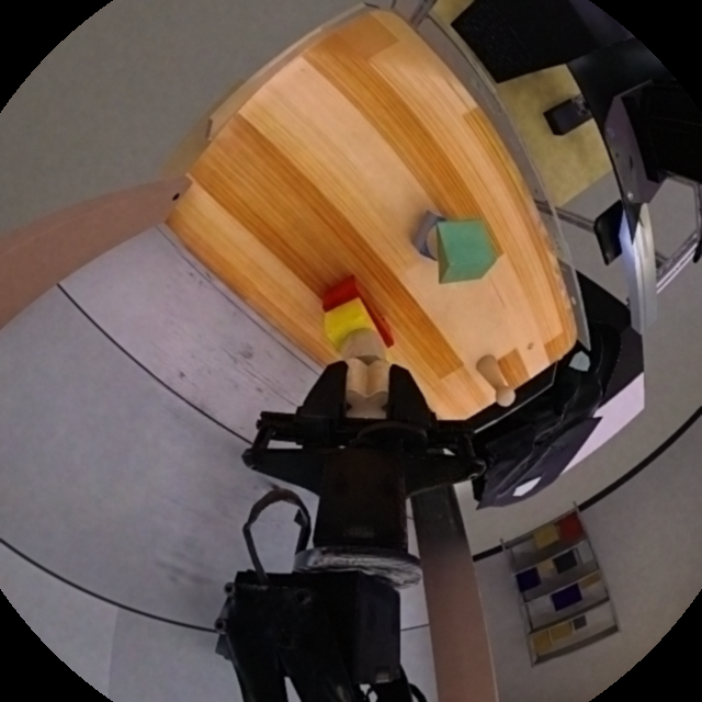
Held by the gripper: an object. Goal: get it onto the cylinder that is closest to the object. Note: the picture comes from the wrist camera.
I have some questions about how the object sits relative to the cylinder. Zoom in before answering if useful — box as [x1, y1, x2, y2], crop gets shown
[300, 320, 410, 430]
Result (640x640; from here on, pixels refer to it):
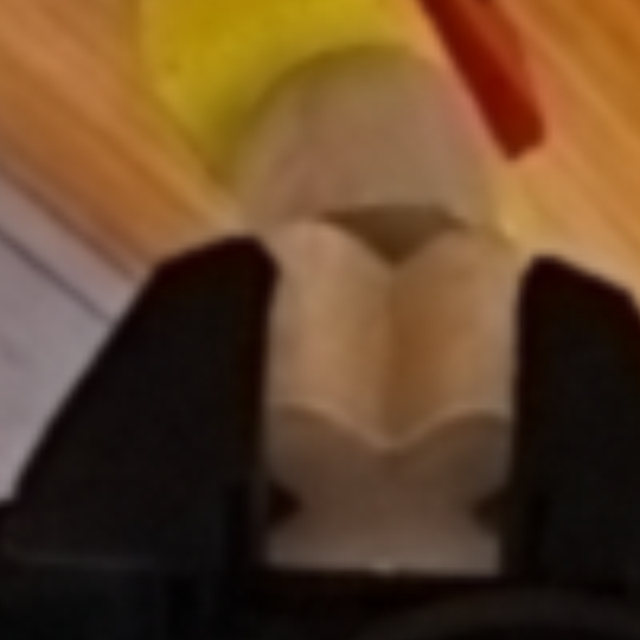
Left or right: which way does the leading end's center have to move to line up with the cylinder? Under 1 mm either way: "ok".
ok
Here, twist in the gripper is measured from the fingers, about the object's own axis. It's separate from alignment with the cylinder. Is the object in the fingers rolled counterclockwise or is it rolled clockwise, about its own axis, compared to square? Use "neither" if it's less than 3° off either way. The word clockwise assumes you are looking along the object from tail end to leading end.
neither
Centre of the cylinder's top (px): [384, 311]
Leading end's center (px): [391, 325]
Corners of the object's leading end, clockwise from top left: [259, 218], [529, 226], [511, 421], [266, 414]
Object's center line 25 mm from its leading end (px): [384, 510]
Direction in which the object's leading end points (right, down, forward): [0.07, -0.60, 0.80]
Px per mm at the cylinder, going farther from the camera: 7.3
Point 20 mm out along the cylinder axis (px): [403, 449]
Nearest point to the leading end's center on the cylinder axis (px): [388, 337]
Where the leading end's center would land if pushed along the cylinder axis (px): [387, 299]
